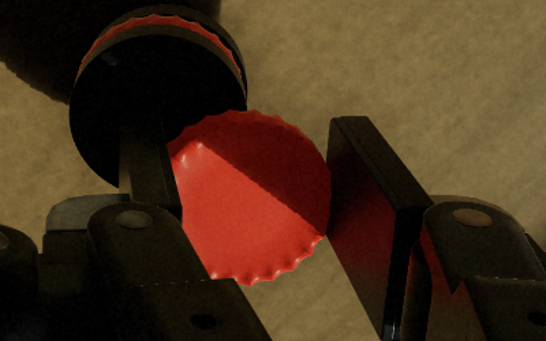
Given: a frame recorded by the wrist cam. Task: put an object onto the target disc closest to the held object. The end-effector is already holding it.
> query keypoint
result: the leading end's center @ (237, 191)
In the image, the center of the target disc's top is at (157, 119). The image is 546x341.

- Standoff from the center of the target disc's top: 4 mm
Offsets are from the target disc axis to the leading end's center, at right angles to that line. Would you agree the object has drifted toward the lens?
No
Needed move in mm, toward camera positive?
12 mm
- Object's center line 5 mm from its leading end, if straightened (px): (238, 204)
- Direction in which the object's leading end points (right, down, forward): [-0.05, -0.34, 0.94]
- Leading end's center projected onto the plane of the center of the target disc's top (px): (236, 180)
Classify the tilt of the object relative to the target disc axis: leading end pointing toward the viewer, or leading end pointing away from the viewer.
Away
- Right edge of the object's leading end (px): (326, 188)
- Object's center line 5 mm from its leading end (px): (242, 203)
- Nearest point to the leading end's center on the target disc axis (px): (156, 129)
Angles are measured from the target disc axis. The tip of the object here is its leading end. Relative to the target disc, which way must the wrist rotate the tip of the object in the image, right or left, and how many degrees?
Right, 8 degrees
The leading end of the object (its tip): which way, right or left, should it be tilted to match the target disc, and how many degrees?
Right, 8°
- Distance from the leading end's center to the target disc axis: 19 mm
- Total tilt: 8 deg
